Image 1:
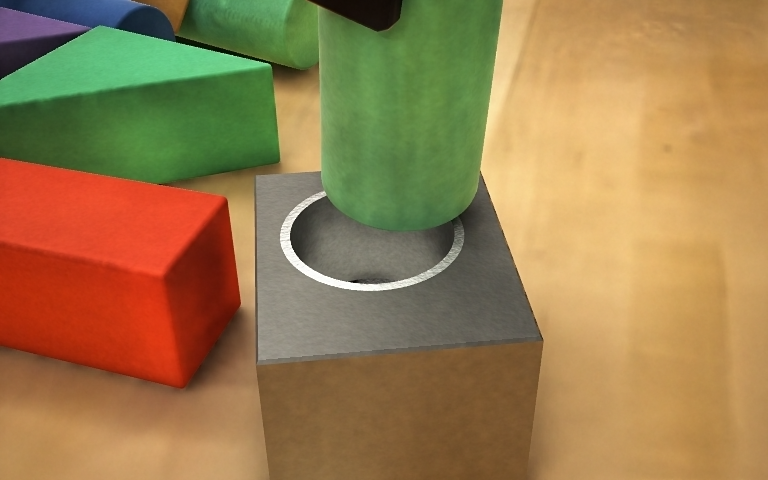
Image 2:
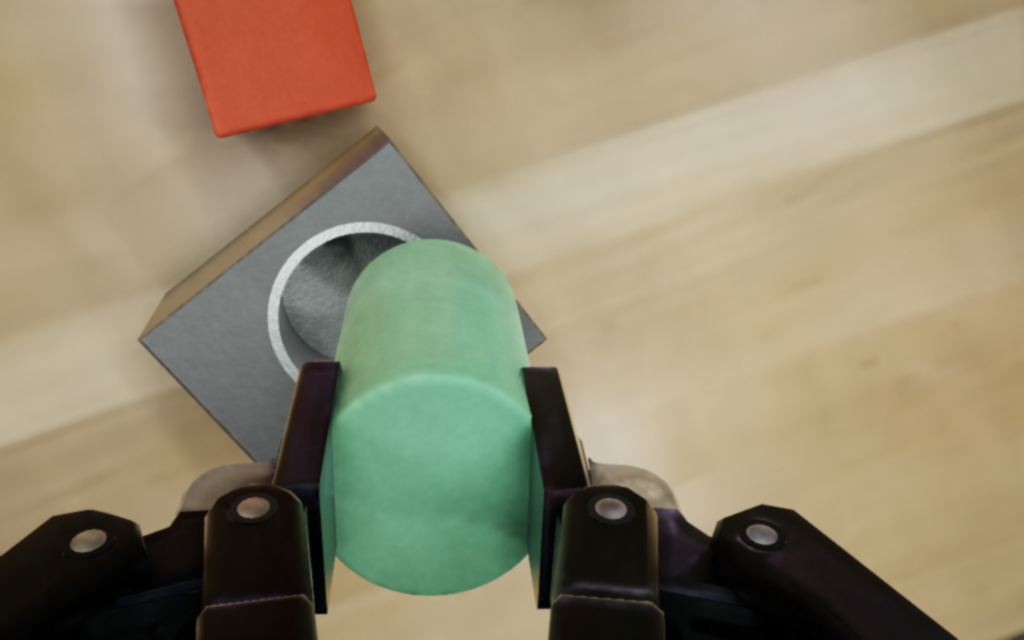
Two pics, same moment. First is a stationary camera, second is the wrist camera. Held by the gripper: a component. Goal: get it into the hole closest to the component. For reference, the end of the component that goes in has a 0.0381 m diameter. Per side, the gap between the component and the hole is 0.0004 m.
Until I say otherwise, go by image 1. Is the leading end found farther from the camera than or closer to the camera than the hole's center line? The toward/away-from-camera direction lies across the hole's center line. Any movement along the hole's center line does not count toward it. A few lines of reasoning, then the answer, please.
Image 1: leading end at (399, 178), hole at (372, 232)
Image 2: leading end at (432, 320), hole at (366, 317)
Let g be the gap along the axis, d the offset away from image 1's camera, and s the offset to the right in image 1
s ≈ 6.7 mm
In image 1 it looks 12.9 mm out along the axis: 0.81 g + 0.59 d - 0.01 s = 12.9
In image 2 it looks 14.0 mm across the axis (right is positive): 0.93 d + 0.36 s = 14.0
Solving: g = 6.9 mm, d = 12.5 mm
So: Farther
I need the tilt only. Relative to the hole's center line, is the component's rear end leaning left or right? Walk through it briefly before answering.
Leading end at (399, 178)
30 mm back along its center line: (405, 76)
If it were straight, that would be at (400, 66)
The difference has a component of 4.9 px right
At about 4.49 px/mm, that's 4.9 / 4.49 = 1.1 mm
Its rear end leans asin(1.1 / 30) = 2° that way, so its leading end points left
So: Right
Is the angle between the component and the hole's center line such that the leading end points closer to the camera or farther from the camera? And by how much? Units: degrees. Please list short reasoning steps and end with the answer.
Leading end at (399, 178)
30 mm back along its center line: (405, 76)
If it were straight, that would be at (400, 66)
The difference has a component of 9.4 px closer to the camera
At about 2.03 px/mm, that's 9.4 / 2.03 = 4.6 mm
Its rear end leans asin(4.6 / 30) = 9° that way, so its leading end points farther from the camera
So: Farther, 9°
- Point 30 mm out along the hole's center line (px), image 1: (370, 121)
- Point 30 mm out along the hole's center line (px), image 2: (374, 354)
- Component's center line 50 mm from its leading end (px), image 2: (432, 421)
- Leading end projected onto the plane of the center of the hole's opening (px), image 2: (429, 312)
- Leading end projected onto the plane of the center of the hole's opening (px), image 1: (399, 202)
